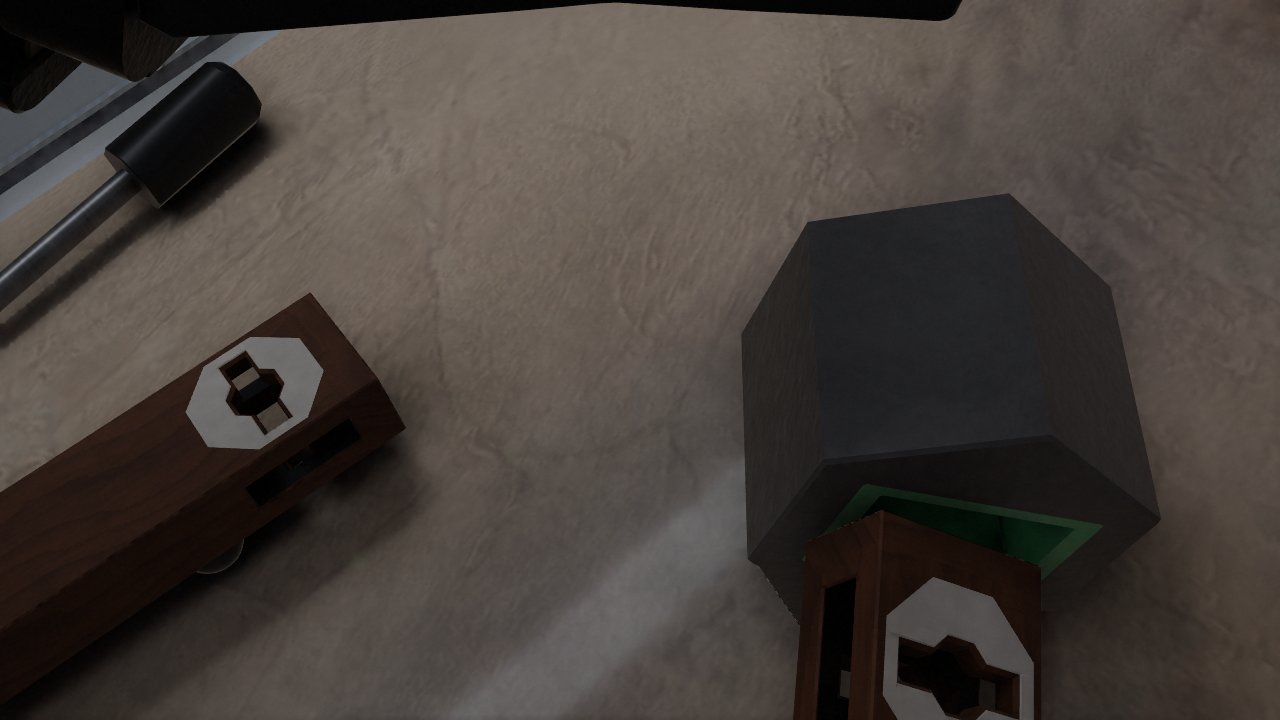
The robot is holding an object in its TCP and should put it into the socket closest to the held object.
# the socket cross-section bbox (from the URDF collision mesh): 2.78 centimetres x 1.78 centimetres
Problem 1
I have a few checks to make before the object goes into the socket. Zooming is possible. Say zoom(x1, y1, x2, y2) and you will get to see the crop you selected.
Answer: zoom(550, 180, 1090, 720)
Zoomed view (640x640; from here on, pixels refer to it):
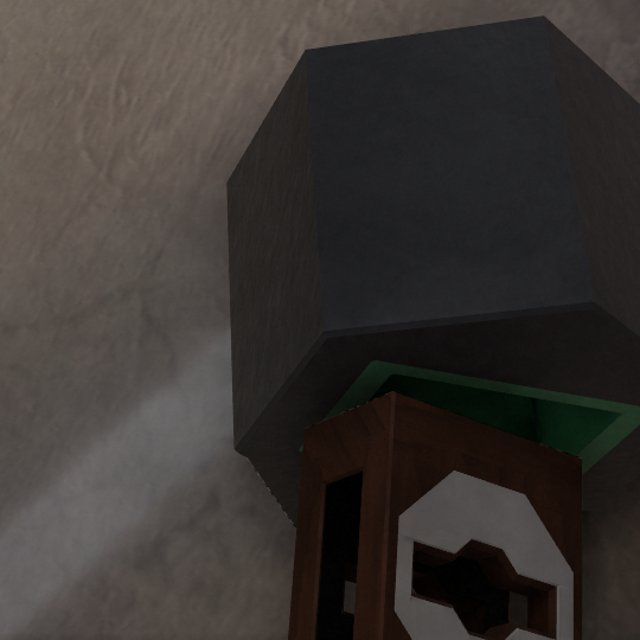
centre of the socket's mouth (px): x=472, y=430
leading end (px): x=442, y=442
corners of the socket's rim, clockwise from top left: x=391, y=373, x=623, y=413, x=545, y=482, x=328, y=447
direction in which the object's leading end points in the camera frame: [0.13, -0.88, 0.46]
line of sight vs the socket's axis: 61.9°
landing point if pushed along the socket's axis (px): x=439, y=410

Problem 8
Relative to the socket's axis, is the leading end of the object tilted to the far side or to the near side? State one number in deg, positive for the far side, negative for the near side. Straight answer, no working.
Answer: -6.6

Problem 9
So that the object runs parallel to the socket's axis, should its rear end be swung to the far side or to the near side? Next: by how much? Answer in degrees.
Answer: near side, 6.6°

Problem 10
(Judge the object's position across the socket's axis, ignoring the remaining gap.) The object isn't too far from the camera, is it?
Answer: No, it isn't.

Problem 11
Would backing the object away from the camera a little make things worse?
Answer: No

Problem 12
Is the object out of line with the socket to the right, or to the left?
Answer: left

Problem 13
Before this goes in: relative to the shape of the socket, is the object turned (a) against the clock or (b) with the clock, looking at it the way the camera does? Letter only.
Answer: b

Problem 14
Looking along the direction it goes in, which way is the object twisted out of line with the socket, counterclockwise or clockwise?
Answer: It's twisted 13.9° clockwise out of line.

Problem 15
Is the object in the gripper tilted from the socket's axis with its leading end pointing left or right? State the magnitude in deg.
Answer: right, 7.8°

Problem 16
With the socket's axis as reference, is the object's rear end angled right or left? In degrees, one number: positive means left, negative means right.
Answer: 7.8
